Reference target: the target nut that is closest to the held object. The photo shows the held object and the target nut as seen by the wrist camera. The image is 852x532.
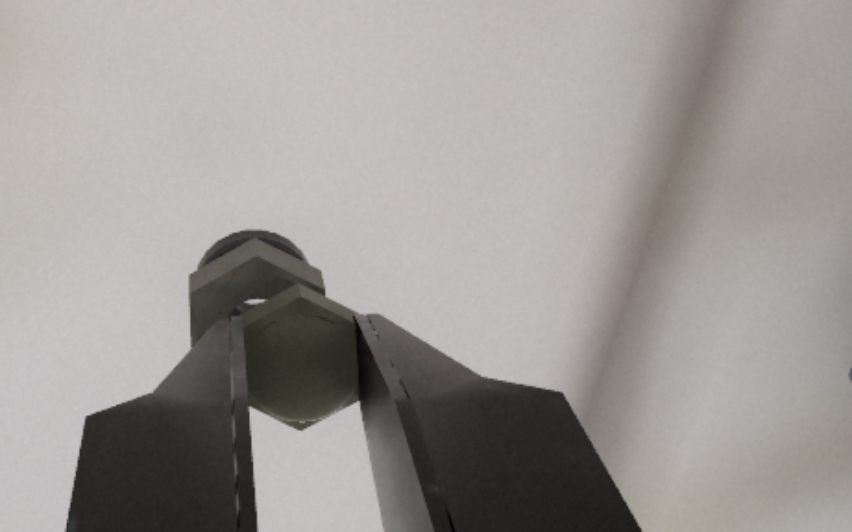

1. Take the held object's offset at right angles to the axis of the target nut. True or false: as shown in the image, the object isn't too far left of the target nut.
True
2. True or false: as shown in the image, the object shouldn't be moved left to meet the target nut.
False
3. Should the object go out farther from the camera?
No
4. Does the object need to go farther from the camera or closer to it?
Closer to the camera, by 2 mm.
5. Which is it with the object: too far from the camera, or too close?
Too far from the camera, 2 mm.
